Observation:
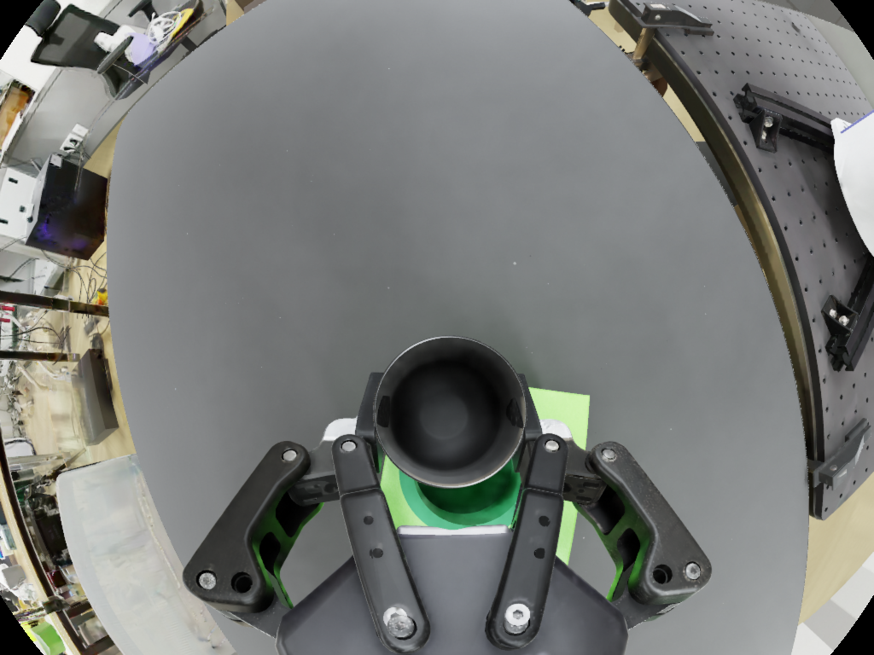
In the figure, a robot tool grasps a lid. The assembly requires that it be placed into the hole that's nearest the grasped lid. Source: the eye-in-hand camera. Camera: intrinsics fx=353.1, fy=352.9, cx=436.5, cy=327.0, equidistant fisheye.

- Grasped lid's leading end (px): (443, 415)
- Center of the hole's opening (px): (471, 470)
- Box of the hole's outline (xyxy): [413, 413, 526, 525]
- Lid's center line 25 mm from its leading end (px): (446, 414)
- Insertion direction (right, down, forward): [-0.04, 0.33, 0.94]
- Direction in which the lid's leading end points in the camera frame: [-0.03, 0.28, 0.96]
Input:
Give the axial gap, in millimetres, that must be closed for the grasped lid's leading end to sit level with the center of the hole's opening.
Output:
Unclear from nearly end-on: roughly 0 to 17 mm. A look from the side would help.
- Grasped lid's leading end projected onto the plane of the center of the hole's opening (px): (443, 416)
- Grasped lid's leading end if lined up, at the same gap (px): (472, 470)
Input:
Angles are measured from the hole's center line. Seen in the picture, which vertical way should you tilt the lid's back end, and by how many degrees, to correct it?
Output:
Up, 3°
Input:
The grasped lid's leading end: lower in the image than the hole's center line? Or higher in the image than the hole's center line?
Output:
Higher
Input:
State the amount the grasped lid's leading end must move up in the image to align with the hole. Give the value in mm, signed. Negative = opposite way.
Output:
-27
